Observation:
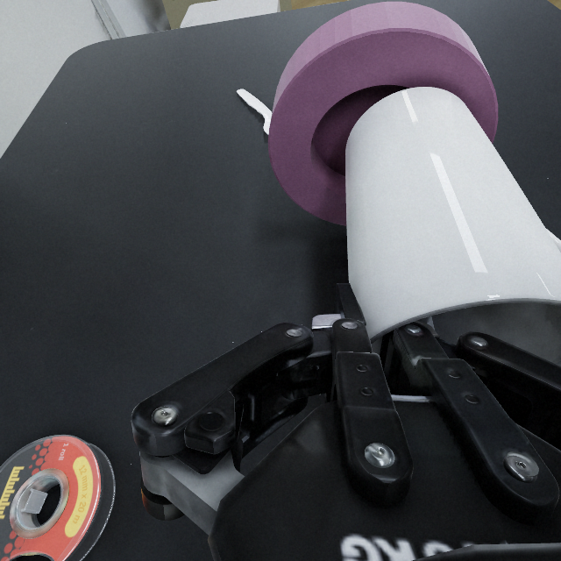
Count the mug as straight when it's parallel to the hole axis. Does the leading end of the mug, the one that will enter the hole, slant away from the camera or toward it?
toward
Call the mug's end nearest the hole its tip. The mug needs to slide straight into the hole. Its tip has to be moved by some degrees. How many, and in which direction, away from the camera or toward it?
4 degrees, away from the camera.
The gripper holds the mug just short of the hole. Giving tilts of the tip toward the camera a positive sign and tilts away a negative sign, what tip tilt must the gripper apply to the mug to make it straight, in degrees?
-4°
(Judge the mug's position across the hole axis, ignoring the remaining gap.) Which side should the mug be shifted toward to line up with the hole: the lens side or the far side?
the far side
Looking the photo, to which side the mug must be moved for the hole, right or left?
Left
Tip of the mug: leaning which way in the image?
Left
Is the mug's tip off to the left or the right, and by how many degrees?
The left, 3°
